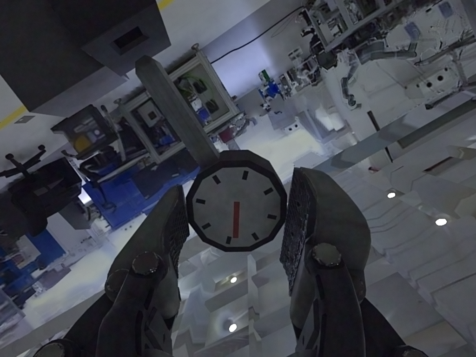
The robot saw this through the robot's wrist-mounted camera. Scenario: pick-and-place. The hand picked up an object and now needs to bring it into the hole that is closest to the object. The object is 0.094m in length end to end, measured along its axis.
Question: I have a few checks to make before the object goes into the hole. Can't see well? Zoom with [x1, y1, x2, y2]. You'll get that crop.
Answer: [80, 10, 220, 150]
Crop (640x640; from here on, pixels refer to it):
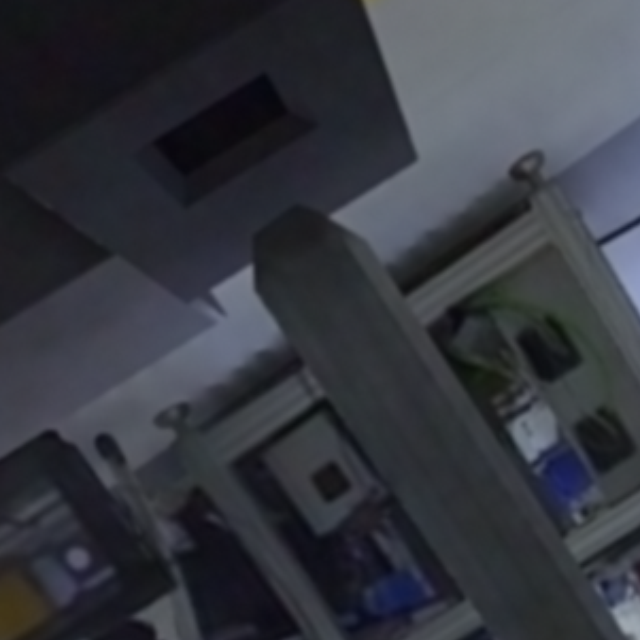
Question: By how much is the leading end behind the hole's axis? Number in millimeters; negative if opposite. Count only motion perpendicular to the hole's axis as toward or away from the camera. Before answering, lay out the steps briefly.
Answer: Leading end at x=283, y=222, hole at x=230, y=139
Gap along the axis ≈ 4.1 mm
Pushed straight in, it lands at x=254, y=178
Its miss has a component of 46.3 px away from the viewer
Scale that way ≈ 5.1 px/mm
Offset = 46.3 / 5.1 = 9.1 mm
=> 9.1
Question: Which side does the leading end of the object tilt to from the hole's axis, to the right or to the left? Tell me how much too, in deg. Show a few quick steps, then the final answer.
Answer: Leading end at x=283, y=222
30 mm back along its center line: x=482, y=518
If it were straight, that would be at x=477, y=520
The difference has a component of 5.8 px to the right
At about 10.74 px/mm, that's 5.8 / 10.74 = 0.5 mm
Its rear end leans asin(0.5 / 30) = 1° that way, so its leading end points to the left
=> Left, 1°
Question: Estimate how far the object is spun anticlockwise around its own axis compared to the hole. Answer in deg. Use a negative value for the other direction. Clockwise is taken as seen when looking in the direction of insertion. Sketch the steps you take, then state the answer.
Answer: Across its leading end, its midline runs from x=254, y=243 to x=312, y=200
Matched to the hole, that would run from x=252, y=242 to x=314, y=202
So it's rolled about 12° anticlockwise
=> 12
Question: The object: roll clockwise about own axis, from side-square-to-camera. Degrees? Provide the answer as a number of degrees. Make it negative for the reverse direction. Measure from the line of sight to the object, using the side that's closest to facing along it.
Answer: -14
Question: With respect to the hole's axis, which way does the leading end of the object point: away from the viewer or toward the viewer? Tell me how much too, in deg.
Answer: Toward, 4°
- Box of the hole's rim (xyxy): [138, 66, 312, 203]
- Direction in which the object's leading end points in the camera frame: [-0.53, -0.81, -0.27]
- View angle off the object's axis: 76°
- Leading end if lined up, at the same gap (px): x=262, y=187
